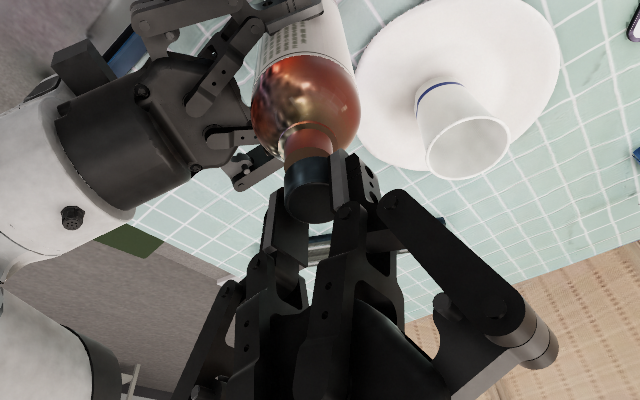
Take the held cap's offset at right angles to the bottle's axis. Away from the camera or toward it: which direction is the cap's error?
Away from the camera.
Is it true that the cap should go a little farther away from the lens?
No
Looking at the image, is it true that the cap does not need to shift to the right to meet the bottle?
Yes
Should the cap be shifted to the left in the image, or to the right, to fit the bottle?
It should be shifted to the left.
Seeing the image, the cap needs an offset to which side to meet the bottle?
The left
